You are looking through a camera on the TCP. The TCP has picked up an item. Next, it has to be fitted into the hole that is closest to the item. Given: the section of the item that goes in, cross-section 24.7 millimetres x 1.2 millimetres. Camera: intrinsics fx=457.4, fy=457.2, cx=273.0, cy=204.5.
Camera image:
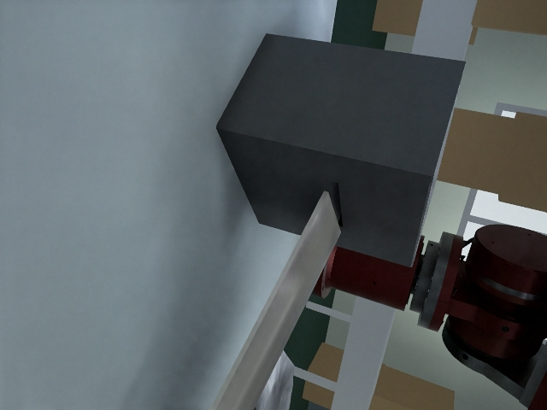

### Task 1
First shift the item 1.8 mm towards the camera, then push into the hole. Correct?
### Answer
No. Swing the item's rear end 5.5 degrees right, pivoting on its leading end. Twist it 4.1 degrees clockwise, as seen from its rear end. Then make that move, and push it straight in.
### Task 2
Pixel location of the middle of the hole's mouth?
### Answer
(337, 206)
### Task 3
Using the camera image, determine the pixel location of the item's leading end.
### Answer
(334, 211)
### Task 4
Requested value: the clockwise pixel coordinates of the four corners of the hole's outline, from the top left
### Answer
(331, 181), (338, 182), (342, 226), (336, 225)
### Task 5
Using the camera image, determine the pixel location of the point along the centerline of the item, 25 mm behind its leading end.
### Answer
(294, 290)
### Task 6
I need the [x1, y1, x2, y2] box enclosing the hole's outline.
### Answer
[331, 181, 342, 226]
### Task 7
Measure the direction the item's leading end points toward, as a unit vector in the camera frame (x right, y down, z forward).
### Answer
[0.46, -0.81, 0.37]
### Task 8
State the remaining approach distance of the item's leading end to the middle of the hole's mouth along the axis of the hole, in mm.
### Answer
1.1 mm
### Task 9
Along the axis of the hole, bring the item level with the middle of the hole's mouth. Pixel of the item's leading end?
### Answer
(335, 208)
